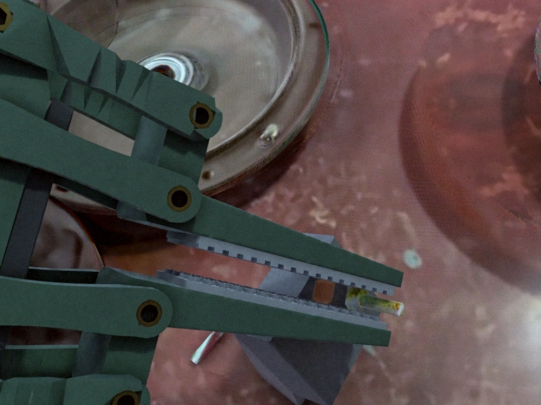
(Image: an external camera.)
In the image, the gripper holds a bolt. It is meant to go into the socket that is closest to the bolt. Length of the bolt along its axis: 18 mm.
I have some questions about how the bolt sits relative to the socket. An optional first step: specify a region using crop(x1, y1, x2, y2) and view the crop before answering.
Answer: crop(270, 210, 420, 360)
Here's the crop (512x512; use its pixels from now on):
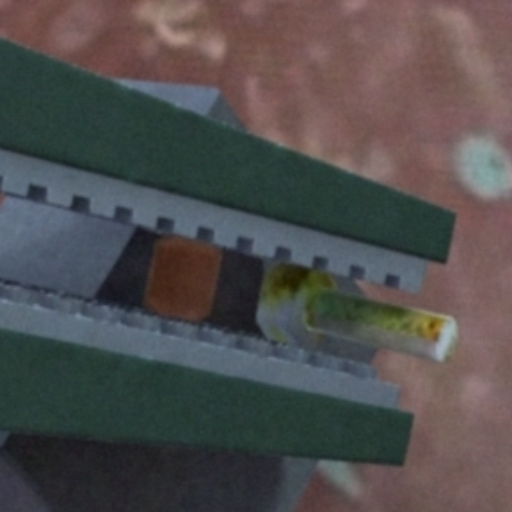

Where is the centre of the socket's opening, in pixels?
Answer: [183, 278]

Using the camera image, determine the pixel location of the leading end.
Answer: [279, 299]

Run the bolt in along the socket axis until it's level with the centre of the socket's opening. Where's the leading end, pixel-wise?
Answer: [186, 282]

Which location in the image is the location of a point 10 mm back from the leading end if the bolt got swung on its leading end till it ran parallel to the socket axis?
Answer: [366, 316]

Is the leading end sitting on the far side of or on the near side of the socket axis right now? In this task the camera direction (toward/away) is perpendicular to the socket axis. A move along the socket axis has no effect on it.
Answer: Far side

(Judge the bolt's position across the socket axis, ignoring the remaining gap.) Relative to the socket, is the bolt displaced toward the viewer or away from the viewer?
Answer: Away from the viewer

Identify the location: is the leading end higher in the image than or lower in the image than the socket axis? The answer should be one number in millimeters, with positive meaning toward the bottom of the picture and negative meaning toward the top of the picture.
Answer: 0

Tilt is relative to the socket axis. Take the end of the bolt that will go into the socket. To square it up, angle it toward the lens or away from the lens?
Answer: Away from the lens

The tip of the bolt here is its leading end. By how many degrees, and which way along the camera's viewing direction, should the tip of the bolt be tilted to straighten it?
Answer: 7° away from the camera
